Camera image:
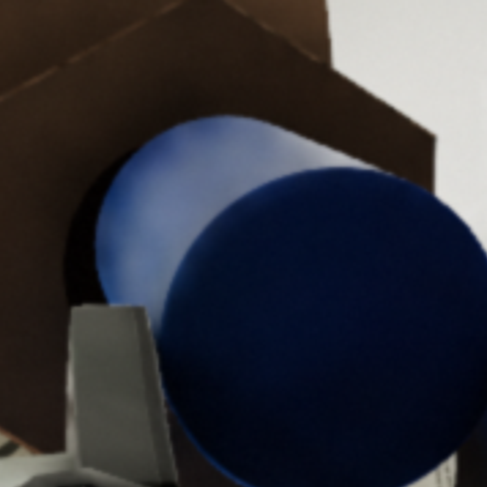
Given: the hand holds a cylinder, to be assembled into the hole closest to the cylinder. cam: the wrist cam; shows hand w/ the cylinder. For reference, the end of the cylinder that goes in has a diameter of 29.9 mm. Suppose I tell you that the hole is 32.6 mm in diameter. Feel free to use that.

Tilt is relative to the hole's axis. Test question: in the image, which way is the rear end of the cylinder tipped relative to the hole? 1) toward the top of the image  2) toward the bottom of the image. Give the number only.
2

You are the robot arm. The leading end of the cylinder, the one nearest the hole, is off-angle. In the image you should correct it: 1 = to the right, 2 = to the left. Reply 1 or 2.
2

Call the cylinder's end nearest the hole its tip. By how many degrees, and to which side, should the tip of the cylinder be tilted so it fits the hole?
5° to the left

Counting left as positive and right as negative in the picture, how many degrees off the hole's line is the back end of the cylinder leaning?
5°

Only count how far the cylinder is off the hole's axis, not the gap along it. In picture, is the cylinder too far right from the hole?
Yes

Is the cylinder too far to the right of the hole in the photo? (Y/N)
Y

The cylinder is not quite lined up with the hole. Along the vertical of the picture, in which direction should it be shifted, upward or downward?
Downward
